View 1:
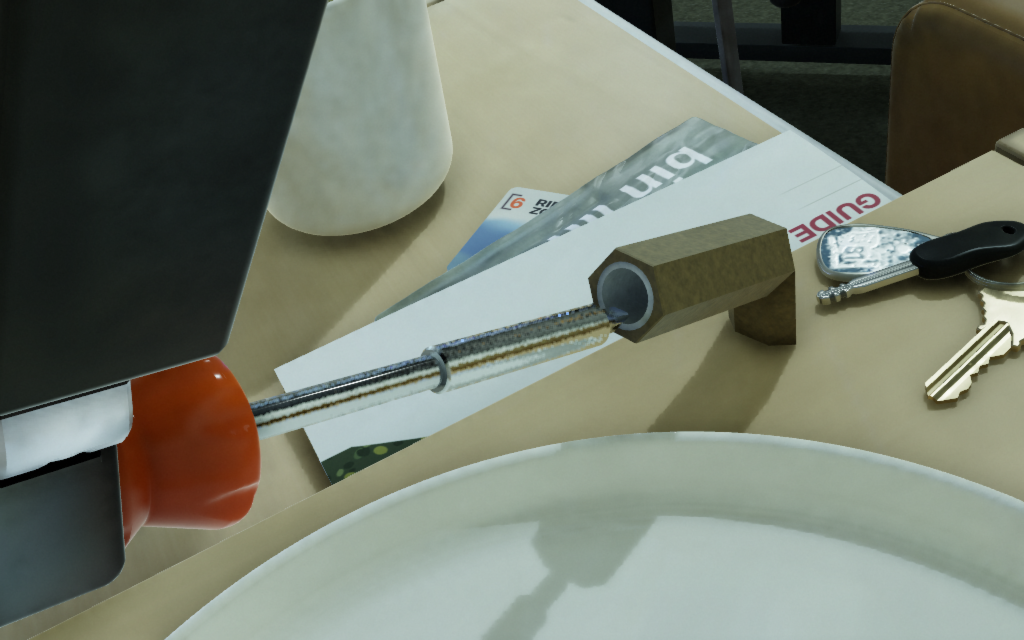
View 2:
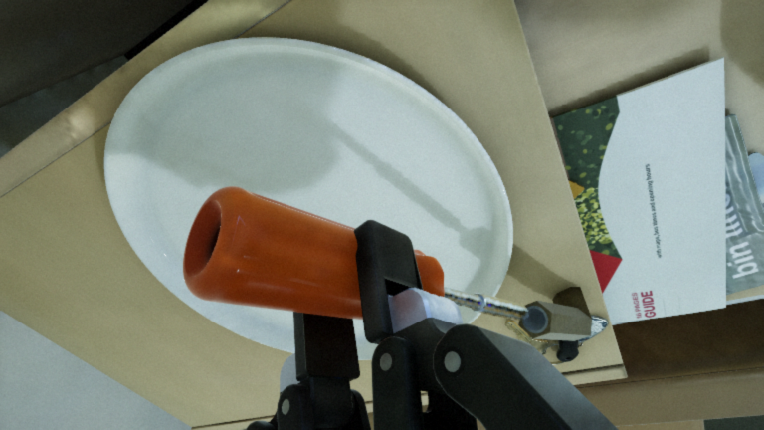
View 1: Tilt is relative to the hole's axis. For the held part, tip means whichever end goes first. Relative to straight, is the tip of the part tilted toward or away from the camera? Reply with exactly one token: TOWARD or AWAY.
TOWARD
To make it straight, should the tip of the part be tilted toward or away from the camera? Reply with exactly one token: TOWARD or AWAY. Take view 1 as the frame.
AWAY
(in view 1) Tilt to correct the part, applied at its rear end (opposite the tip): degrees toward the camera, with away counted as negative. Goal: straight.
3°
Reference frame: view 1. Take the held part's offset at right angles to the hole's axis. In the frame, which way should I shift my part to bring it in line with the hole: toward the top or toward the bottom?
top
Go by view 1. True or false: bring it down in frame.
False
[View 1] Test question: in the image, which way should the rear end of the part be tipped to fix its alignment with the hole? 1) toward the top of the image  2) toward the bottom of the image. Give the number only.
2
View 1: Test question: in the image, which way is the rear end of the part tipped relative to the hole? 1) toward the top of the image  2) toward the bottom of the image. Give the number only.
1
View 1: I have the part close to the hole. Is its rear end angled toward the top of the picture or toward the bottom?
Top
